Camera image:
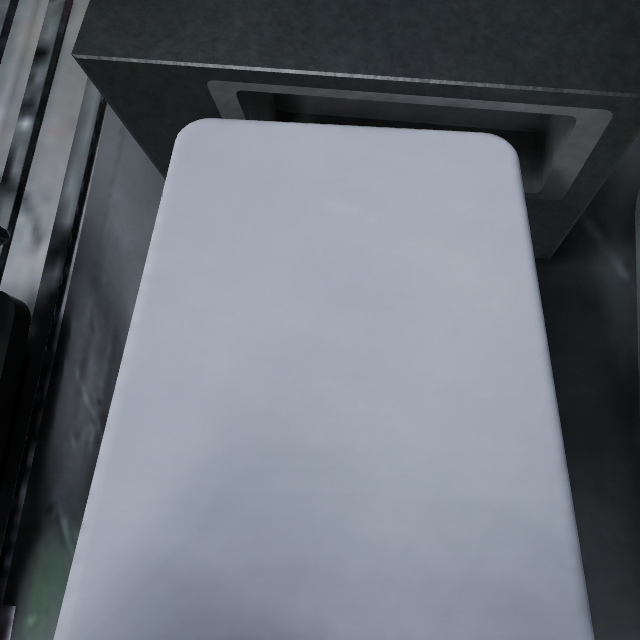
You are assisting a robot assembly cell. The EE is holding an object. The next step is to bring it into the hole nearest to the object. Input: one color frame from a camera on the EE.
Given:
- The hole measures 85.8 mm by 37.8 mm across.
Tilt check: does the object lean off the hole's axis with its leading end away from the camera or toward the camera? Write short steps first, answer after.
If it were straight, the object would be seen about 61° from end-on
It's seen about 46° from end-on
Its back end leans 61 - 46 = 15° toward the camera, so its leading end points away from the camera
Answer: Away
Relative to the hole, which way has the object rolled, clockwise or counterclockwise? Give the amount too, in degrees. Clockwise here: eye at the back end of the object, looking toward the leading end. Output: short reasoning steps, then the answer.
Across its leading end, its midline runs from (204, 162) to (484, 177)
Matched to the hole, that would run from (207, 173) to (487, 165)
So it's rolled about 6° clockwise
Answer: 6° clockwise
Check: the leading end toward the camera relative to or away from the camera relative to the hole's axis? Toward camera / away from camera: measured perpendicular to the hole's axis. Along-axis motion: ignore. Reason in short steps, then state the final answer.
Leading end at (344, 169), hole at (397, 145)
Gap along the axis ≈ 14.8 mm
Pushed straight in, it lands at (353, 120)
Its miss has a component of 17.2 px toward the camera
Scale that way ≈ 2.12 px/mm
Offset = 17.2 / 2.12 = 8.1 mm
Answer: Toward
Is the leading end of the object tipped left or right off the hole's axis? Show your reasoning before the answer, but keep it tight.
Leading end at (344, 169)
50 mm back along its center line: (336, 340)
If it were straight, that would be at (309, 355)
The difference has a component of 25.7 px right
At about 4.37 px/mm, that's 25.7 / 4.37 = 5.9 mm
Its back end leans asin(5.9 / 50) = 7° that way, so its leading end points left
Answer: Left
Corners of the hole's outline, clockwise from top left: (233, 89), (579, 116), (539, 193), (264, 166)
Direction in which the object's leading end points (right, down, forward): [0.05, -0.87, 0.48]
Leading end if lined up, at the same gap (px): (389, 192)
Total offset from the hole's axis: 15.4 mm
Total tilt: 16°
